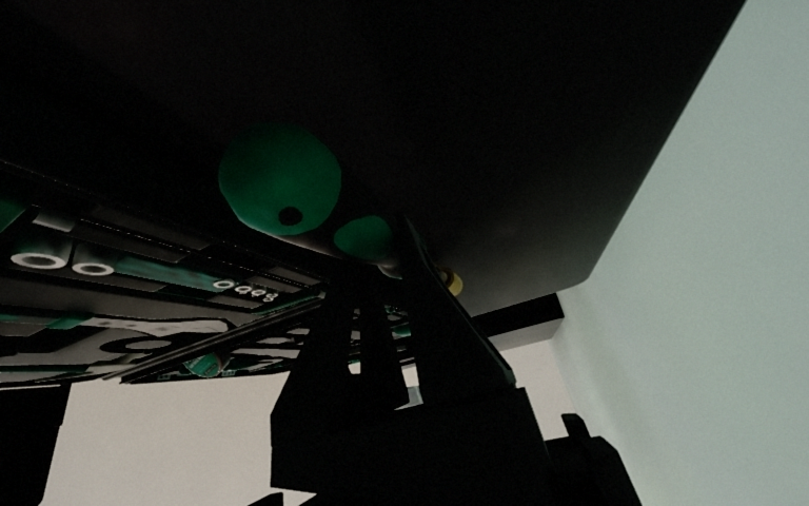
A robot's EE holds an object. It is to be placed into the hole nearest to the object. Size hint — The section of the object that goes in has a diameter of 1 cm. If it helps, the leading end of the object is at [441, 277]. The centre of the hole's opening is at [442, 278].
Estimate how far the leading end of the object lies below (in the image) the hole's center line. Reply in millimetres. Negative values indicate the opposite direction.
1.2

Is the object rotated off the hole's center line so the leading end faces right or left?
left

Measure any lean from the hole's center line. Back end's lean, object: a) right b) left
a

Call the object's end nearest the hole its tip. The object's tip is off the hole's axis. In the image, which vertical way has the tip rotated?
Up
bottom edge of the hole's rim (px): [442, 285]
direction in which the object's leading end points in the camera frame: [0.32, 0.20, 0.93]

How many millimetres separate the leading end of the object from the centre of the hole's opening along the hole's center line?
Can't tell exactly from this far: about 0 to 20 mm. A closer look would help.
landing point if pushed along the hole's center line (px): [443, 279]
